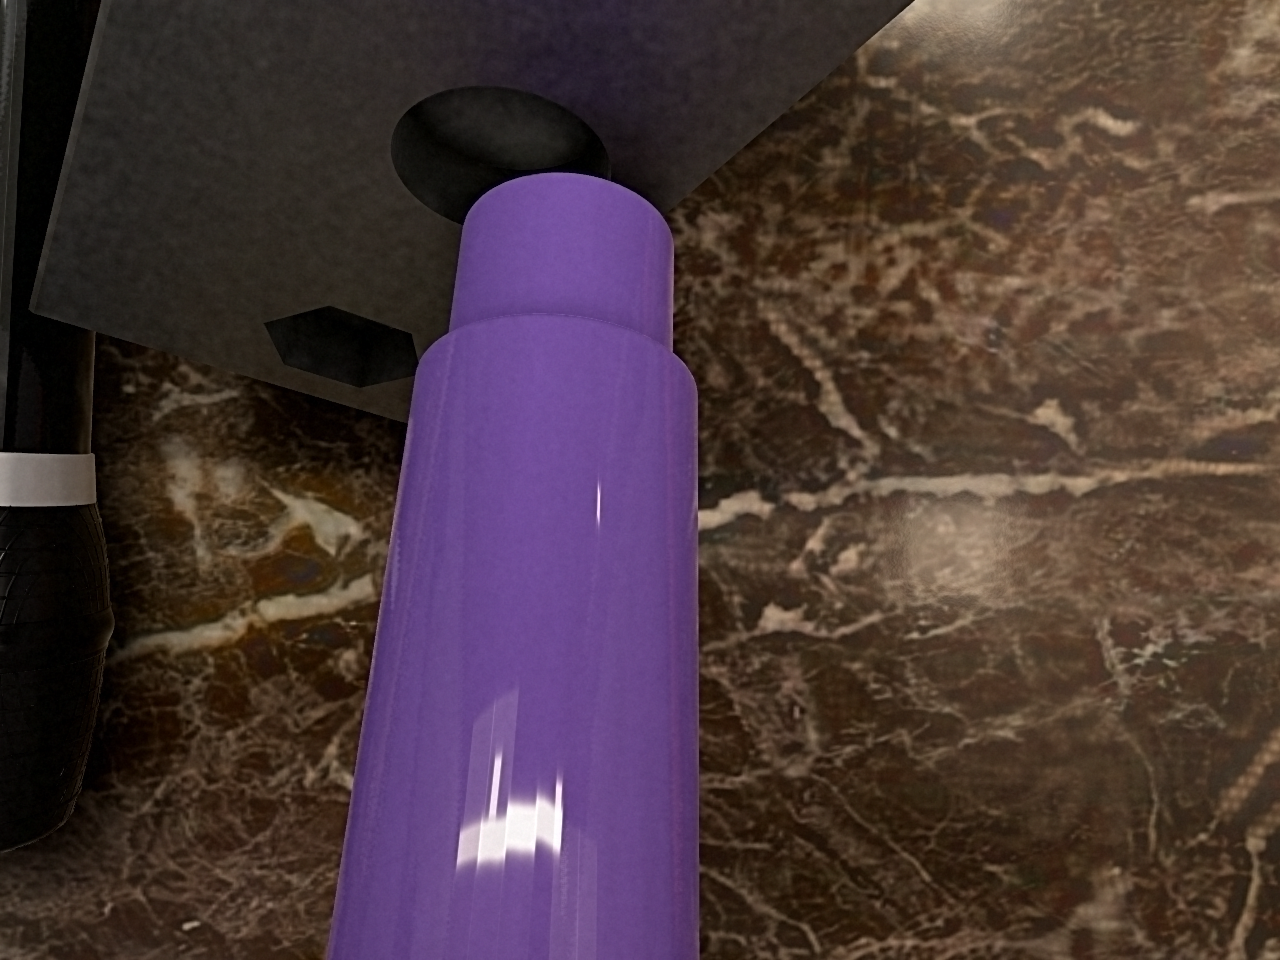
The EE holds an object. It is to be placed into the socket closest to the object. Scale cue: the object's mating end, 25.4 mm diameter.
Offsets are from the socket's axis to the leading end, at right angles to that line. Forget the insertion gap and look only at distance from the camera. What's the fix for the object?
Move it toward the camera.

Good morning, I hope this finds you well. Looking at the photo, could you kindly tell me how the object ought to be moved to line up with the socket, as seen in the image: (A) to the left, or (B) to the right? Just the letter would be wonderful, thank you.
A

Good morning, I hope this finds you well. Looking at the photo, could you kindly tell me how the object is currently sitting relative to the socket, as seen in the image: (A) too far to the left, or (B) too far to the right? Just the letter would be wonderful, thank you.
B

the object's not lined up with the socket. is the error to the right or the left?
to the right
